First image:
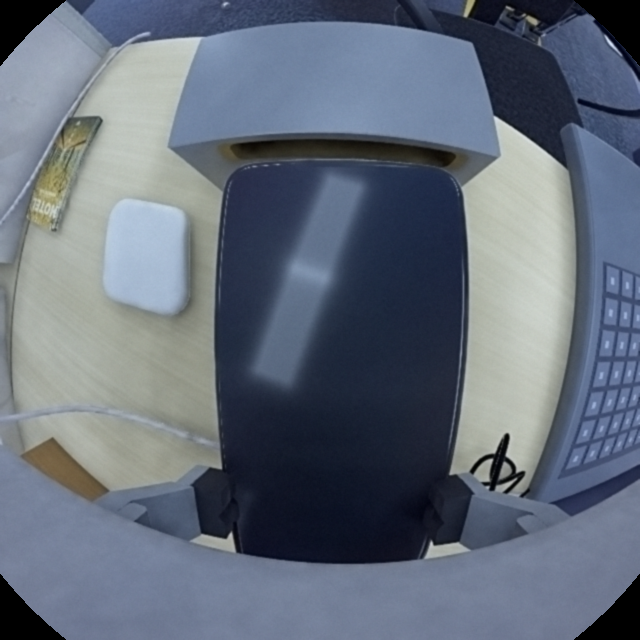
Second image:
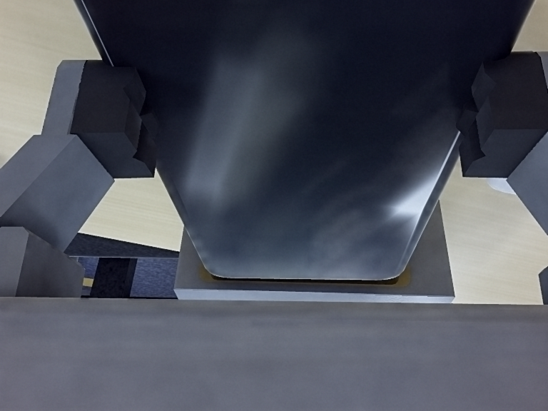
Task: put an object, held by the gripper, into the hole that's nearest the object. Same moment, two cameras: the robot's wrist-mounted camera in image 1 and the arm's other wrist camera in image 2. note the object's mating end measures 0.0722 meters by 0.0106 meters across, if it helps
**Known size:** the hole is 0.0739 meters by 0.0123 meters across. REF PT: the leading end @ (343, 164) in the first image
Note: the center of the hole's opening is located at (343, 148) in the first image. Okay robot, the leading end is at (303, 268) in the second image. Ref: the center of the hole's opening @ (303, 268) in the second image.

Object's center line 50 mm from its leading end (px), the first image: (342, 331)
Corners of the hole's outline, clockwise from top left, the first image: (226, 144), (459, 153), (446, 168), (238, 159)
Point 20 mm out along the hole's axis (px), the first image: (341, 205)
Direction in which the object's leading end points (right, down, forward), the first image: [0.02, -1.00, -0.02]
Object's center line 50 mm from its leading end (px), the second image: (302, 205)
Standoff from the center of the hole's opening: 7.5 mm
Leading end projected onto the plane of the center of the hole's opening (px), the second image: (303, 276)
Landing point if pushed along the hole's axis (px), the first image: (344, 143)
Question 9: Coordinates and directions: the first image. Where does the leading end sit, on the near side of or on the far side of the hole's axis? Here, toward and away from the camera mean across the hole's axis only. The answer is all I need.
Near side
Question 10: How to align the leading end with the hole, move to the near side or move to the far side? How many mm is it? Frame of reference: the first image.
Far side, 3.6 mm
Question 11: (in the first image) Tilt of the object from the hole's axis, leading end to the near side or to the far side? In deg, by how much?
Far side, 5°
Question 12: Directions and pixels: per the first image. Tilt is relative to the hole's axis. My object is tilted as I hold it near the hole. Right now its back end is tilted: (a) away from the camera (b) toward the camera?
b
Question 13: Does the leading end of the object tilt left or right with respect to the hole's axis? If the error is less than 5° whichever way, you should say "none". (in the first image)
none
